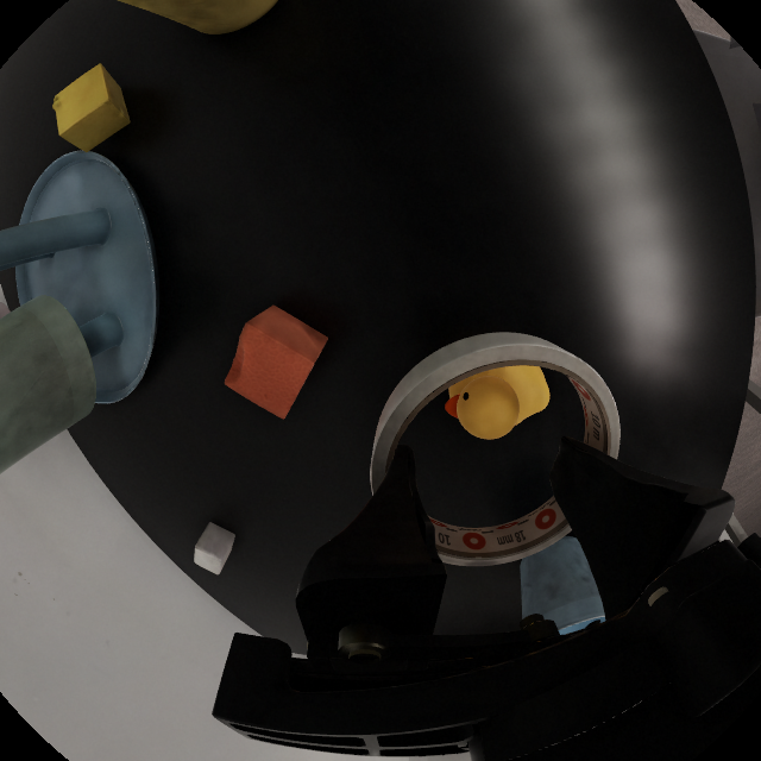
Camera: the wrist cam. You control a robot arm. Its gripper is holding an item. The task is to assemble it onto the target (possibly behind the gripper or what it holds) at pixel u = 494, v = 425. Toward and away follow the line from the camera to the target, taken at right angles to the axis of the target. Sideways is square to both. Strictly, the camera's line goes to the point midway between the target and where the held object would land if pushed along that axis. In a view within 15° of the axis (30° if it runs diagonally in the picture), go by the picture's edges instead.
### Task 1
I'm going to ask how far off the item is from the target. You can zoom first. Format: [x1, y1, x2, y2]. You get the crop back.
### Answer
[290, 270, 610, 590]
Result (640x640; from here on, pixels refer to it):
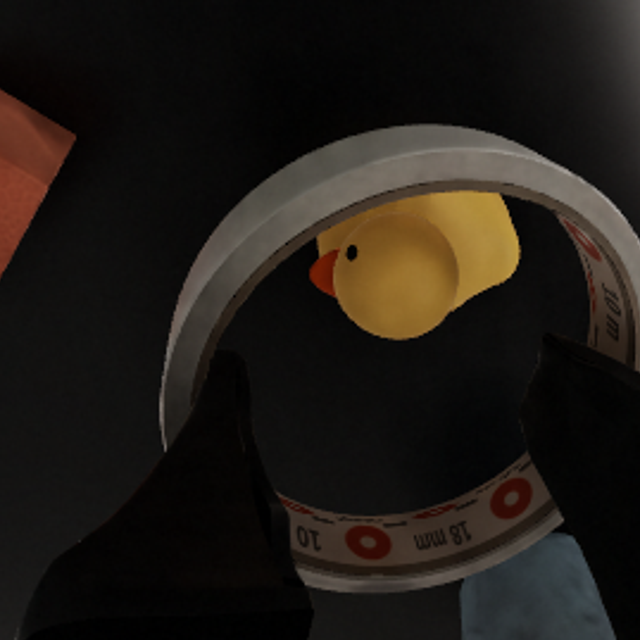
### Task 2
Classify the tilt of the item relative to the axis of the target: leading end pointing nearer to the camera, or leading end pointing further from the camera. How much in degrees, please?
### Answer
6° further
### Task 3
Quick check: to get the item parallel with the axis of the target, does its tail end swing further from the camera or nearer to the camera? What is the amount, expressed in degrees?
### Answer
6° further
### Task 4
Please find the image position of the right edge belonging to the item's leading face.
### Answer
(614, 271)
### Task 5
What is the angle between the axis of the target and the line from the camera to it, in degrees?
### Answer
36
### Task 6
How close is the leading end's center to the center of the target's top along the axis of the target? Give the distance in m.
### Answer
0.017 m
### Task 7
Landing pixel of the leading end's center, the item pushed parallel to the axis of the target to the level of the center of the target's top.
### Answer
(392, 313)
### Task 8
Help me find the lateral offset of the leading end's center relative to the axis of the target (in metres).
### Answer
0.003
